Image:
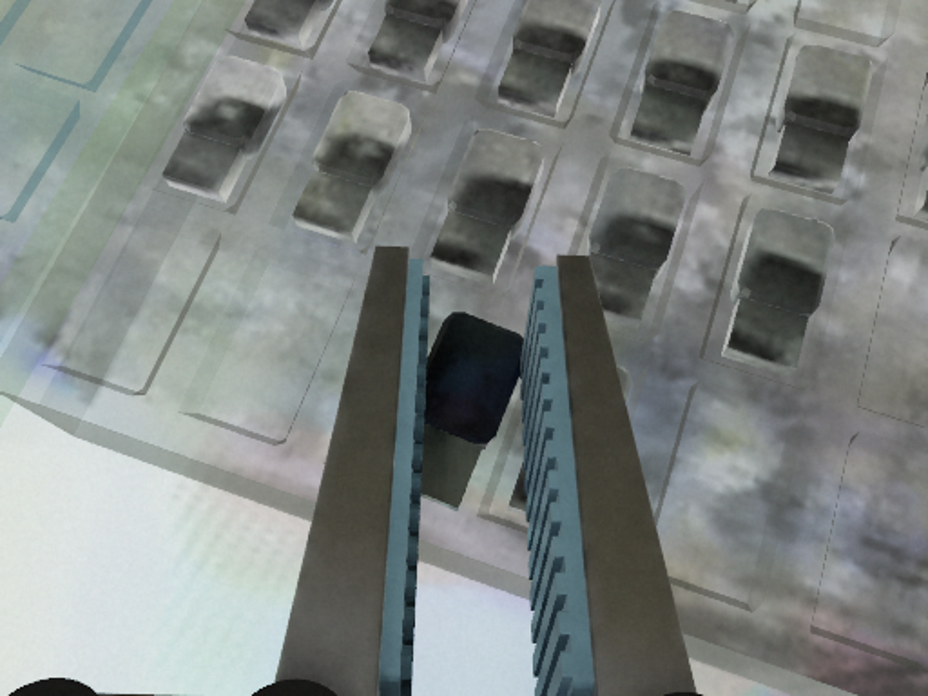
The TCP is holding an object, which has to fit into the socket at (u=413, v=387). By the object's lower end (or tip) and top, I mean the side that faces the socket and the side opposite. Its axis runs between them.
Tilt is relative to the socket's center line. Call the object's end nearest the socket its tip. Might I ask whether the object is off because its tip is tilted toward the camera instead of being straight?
No

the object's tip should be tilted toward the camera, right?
yes

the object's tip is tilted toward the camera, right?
no

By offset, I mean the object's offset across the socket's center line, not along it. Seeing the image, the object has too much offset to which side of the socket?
The right

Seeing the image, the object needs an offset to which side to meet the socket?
The left

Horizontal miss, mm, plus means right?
6.0 mm

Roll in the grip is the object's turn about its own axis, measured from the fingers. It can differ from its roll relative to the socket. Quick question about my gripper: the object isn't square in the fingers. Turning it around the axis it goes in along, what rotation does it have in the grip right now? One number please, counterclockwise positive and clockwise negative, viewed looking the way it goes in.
-20°

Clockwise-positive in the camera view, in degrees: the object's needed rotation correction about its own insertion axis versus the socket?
-2°

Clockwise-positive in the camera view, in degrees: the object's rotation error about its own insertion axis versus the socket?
2°

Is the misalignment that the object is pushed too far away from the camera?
No
